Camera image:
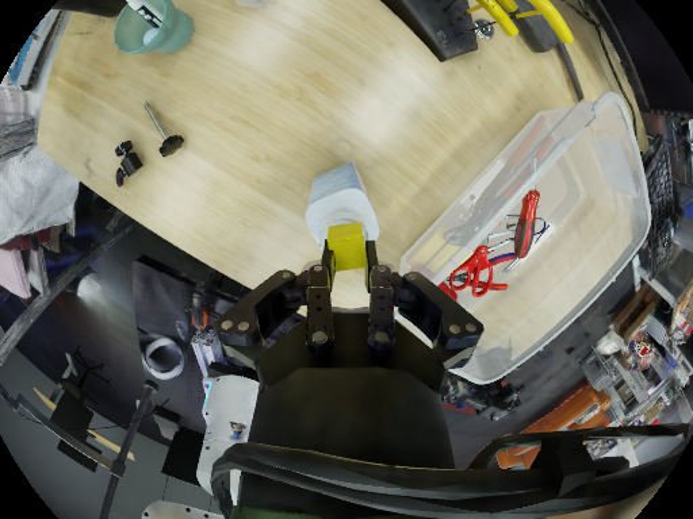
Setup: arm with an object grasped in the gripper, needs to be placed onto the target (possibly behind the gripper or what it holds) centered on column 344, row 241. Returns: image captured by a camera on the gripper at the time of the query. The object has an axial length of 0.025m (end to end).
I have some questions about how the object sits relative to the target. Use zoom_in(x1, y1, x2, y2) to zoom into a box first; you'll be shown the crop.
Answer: zoom_in(260, 160, 400, 300)
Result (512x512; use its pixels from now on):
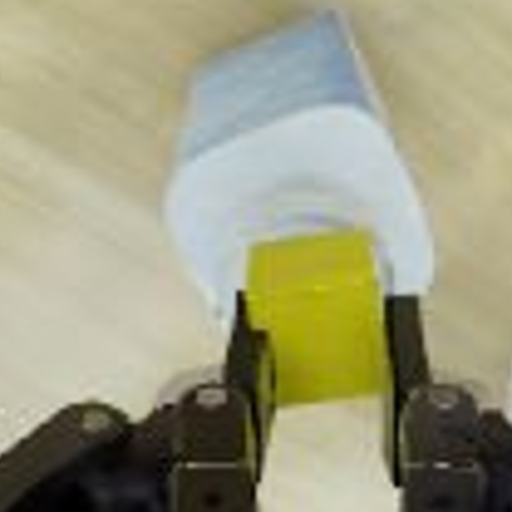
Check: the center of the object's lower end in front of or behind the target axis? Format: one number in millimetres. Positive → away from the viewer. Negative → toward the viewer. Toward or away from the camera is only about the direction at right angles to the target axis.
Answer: -3.8
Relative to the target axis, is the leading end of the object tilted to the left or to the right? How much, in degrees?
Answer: 0 deg
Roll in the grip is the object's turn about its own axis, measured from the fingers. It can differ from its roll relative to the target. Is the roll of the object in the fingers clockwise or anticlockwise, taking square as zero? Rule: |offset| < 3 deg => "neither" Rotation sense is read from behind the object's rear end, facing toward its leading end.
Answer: Anticlockwise
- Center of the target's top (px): (307, 297)
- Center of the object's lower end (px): (315, 287)
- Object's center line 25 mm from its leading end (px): (320, 346)
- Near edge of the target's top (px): (301, 214)
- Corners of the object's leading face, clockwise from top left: (248, 242), (367, 226), (380, 330), (267, 345)
